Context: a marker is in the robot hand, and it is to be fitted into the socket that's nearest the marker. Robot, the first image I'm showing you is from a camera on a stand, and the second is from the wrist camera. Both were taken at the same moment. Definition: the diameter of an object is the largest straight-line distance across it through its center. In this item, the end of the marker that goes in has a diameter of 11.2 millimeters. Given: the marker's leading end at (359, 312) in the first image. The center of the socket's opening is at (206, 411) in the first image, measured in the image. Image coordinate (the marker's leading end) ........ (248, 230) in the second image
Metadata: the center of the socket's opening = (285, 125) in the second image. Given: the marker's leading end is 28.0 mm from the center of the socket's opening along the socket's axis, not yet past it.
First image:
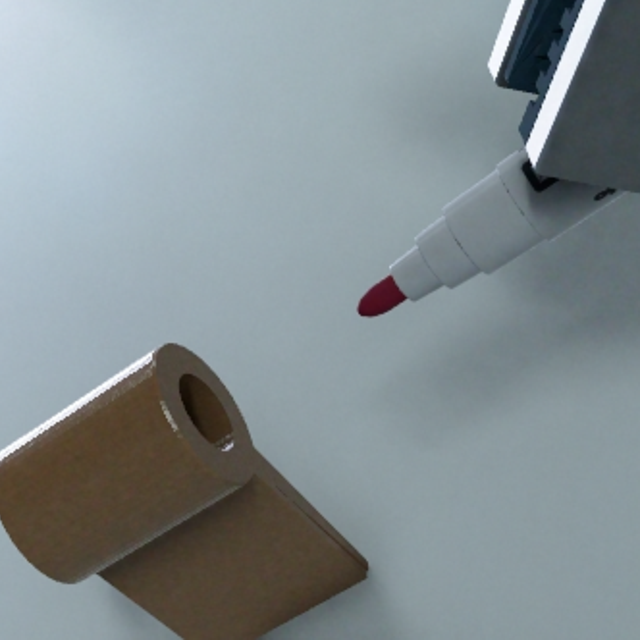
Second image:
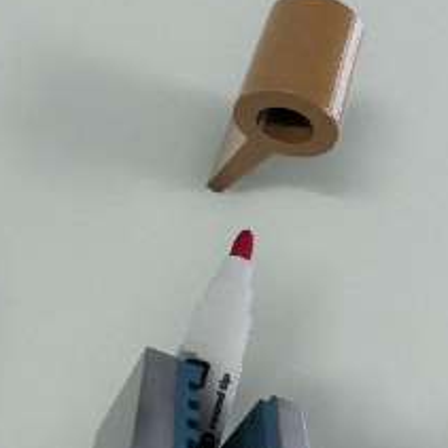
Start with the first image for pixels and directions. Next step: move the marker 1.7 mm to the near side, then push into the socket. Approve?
Not yet. That move goes the wrong way. Move the marker 1.7 mm to the far side. Then slide it straight in.
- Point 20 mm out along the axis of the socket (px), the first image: (316, 342)
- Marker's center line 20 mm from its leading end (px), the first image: (480, 232)
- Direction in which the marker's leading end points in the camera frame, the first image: [-0.76, 0.54, 0.35]
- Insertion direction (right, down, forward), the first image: [-0.78, 0.52, 0.34]
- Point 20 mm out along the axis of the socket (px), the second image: (261, 201)
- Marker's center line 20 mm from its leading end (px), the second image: (220, 322)
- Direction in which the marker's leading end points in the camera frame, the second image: [0.28, -0.93, 0.23]
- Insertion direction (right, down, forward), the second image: [0.29, -0.93, 0.20]
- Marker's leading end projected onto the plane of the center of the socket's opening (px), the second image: (282, 120)
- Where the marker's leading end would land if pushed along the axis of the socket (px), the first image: (201, 412)
